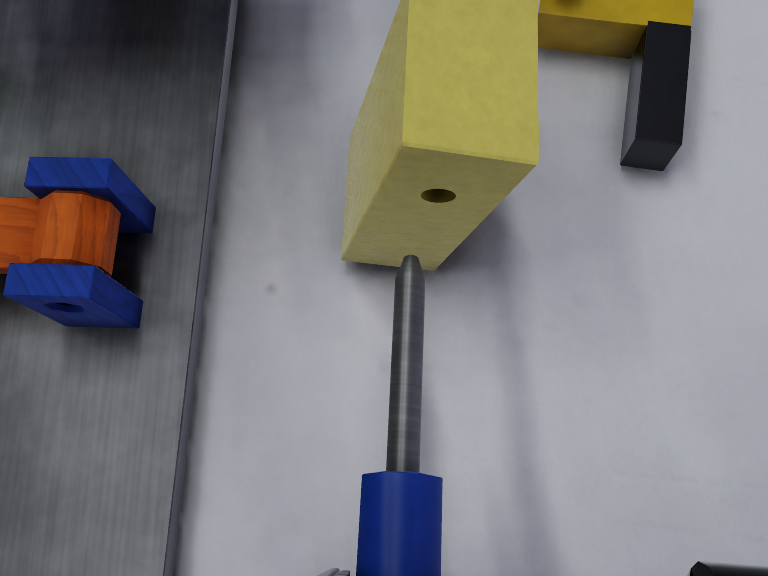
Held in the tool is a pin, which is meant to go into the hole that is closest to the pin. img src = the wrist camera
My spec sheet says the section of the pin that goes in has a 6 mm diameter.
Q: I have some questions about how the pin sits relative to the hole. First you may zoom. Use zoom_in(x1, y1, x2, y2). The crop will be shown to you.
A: zoom_in(240, 110, 540, 410)
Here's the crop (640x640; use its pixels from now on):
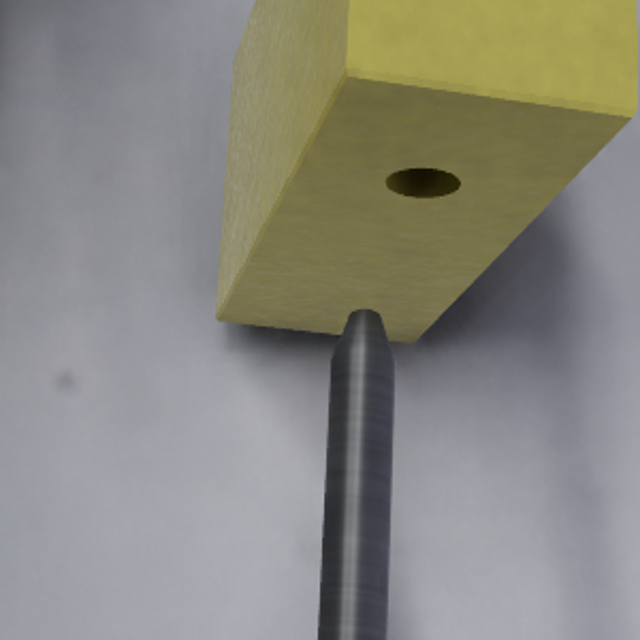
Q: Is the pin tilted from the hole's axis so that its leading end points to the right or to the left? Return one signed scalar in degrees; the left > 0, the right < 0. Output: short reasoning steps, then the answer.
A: Leading end at [365, 313]
20 mm back along its center line: [357, 517]
If it were straight, that would be at [356, 524]
The difference has a component of 1.2 px to the right
At about 11.2 px/mm, that's 1.2 / 11.2 = 0.1 mm
Its back end leans asin(0.1 / 20) = 0° that way
Answer: 0
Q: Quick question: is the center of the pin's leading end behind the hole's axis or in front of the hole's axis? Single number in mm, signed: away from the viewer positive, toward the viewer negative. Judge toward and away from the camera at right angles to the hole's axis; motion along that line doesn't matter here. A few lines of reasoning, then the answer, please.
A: Leading end at [365, 313], hole at [422, 183]
Gap along the axis ≈ 13.6 mm
Pushed straight in, it lands at [370, 179]
Its miss has a component of 2.6 px toward the viewer
Scale that way ≈ 4.14 px/mm
Offset = 2.6 / 4.14 = 0.6 mm
Answer: -0.6
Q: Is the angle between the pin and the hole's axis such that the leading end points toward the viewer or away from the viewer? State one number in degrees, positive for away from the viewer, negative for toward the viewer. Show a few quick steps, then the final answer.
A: If it were straight, the pin would be seen about 72° from end-on
It's seen about 65° from end-on
Its back end leans 72 - 65 = 7° toward the viewer, so its leading end points away from the viewer
Answer: 7
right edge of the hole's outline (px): [460, 184]
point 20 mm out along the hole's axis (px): [416, 383]
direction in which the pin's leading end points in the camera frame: [0.05, -0.92, 0.39]
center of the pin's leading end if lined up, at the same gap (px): [418, 317]
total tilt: 7°
